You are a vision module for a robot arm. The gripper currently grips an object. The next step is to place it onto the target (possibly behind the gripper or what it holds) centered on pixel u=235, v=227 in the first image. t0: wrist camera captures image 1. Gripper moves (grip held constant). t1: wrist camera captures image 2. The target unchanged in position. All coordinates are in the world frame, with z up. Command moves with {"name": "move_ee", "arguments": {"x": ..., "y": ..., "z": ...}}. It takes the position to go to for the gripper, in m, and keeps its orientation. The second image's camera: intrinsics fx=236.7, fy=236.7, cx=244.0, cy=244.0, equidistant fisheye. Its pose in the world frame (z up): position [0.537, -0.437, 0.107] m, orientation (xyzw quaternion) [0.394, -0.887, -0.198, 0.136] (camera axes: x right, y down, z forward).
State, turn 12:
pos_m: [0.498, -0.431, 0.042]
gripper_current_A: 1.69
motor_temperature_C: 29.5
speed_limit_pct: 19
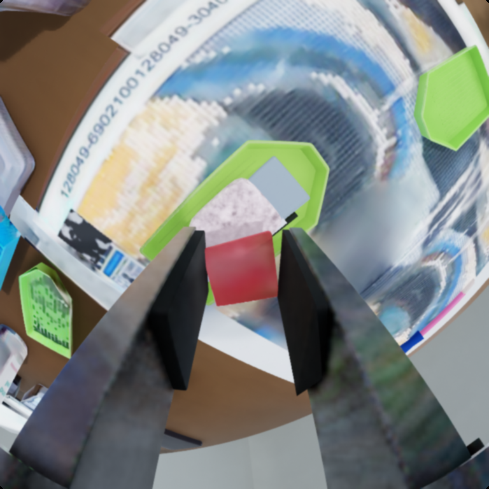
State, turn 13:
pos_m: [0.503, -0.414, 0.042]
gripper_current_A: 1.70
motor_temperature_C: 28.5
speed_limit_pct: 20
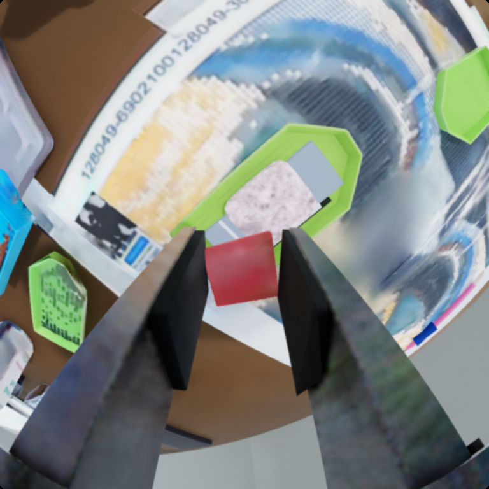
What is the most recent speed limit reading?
20%

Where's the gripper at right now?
[0.503, -0.414, 0.042]

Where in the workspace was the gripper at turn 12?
[0.498, -0.431, 0.042]

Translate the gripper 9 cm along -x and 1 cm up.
{"name": "move_ee", "arguments": {"x": 0.413, "y": -0.414, "z": 0.052}}
